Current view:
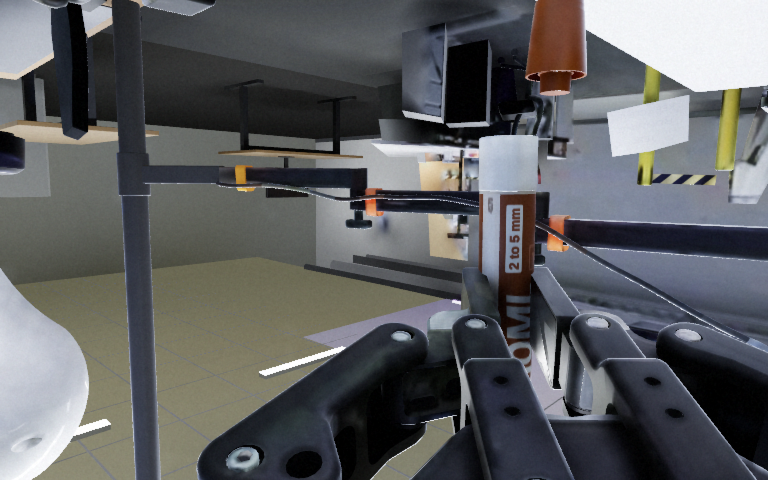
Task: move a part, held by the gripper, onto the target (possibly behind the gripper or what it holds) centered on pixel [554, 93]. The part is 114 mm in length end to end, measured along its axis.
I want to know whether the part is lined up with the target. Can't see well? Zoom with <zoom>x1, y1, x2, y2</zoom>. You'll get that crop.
<zoom>420, 50, 600, 230</zoom>
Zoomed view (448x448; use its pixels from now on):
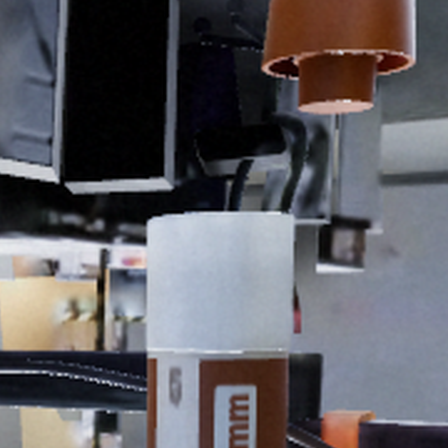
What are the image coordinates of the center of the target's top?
(335, 107)
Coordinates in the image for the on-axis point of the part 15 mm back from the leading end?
(217, 337)
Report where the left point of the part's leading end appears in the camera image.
(148, 219)
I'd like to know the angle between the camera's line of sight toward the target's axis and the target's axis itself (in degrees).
81
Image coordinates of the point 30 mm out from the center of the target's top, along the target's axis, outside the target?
(323, 342)
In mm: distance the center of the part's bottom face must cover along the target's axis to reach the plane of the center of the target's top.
15 mm
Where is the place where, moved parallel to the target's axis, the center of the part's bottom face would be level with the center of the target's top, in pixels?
(224, 98)
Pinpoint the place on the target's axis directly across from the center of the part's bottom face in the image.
(329, 222)
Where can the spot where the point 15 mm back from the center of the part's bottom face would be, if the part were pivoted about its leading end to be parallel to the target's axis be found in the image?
(215, 337)
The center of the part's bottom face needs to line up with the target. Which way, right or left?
Right
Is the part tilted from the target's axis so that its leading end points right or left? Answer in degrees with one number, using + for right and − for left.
-1
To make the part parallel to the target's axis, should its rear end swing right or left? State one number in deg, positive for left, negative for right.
1
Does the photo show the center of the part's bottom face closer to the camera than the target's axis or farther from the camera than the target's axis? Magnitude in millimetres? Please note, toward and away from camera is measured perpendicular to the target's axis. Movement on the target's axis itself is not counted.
10 mm closer
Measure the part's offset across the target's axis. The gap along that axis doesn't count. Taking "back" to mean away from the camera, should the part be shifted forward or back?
back
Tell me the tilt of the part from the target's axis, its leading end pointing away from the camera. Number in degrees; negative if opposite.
0
